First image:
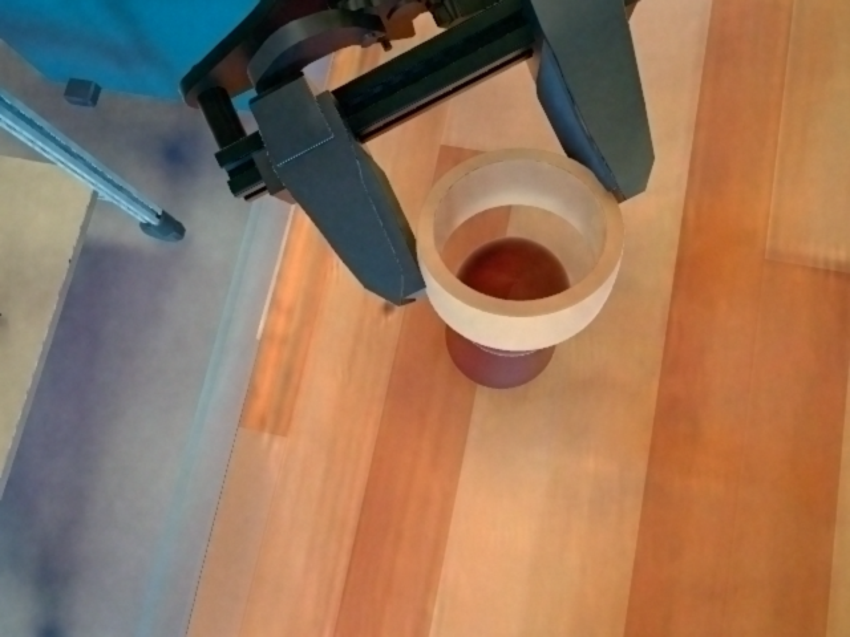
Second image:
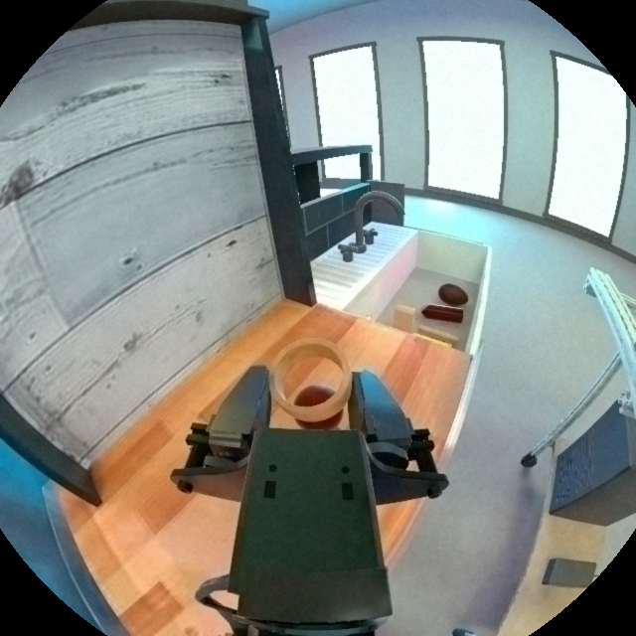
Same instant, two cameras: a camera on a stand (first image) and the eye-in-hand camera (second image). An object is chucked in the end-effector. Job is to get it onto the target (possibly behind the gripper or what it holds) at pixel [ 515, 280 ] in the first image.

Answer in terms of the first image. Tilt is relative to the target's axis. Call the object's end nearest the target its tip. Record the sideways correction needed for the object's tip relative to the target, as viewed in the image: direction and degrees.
Left, 5°
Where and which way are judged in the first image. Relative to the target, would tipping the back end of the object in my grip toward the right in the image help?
Yes
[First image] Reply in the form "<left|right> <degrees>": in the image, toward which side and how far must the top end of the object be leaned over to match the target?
right 5
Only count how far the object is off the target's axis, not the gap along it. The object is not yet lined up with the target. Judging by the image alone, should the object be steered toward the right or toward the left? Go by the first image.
Toward the right
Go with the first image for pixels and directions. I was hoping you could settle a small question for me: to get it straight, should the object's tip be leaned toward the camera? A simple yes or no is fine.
No
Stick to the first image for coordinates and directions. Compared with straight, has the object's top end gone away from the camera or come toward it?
Away
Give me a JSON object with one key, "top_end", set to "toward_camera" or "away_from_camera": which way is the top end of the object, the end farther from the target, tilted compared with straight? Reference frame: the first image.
{"top_end": "away_from_camera"}
